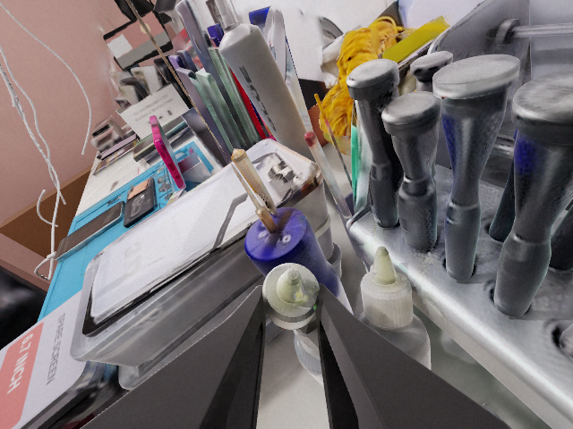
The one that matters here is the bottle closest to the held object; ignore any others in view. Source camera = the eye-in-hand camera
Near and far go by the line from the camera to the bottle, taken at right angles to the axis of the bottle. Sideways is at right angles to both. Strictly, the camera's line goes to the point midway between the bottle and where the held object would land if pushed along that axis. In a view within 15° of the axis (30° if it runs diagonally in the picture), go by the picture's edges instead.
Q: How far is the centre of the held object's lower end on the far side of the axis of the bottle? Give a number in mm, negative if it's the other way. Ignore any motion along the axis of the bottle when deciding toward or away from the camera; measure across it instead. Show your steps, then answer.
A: Lower end at (289, 303), bottle at (306, 318)
Gap along the axis ≈ 16.0 mm
Pushed straight on, it lands at (302, 318)
Its miss has a component of 3.0 px farther from the camera
Scale that way ≈ 1.87 px/mm
Offset = 3.0 / 1.87 = 1.6 mm
So: 1.6
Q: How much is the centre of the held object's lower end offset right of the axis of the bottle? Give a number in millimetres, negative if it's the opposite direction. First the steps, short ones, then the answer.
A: Lower end at (289, 303), bottle at (306, 318)
Gap along the axis ≈ 16.0 mm
Pushed straight on, it lands at (302, 318)
Its miss has a component of 3.0 px left
Scale that way ≈ 2.11 px/mm
Offset = 3.0 / 2.11 = 1.4 mm
So: -1.4
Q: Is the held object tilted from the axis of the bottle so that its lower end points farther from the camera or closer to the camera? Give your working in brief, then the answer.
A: Lower end at (289, 303)
30 mm back along its center line: (290, 281)
If it were straight, that would be at (258, 267)
The difference has a component of 26.0 px closer to the camera
At about 2.07 px/mm, that's 26.0 / 2.07 = 12.6 mm
Its tail end leans asin(12.6 / 30) = 25° that way, so its lower end points farther from the camera
So: Farther
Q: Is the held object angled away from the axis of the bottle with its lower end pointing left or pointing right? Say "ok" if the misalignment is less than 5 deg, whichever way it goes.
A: Left
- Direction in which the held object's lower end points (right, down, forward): [0.00, 0.54, 0.84]
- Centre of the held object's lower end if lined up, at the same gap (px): (294, 303)
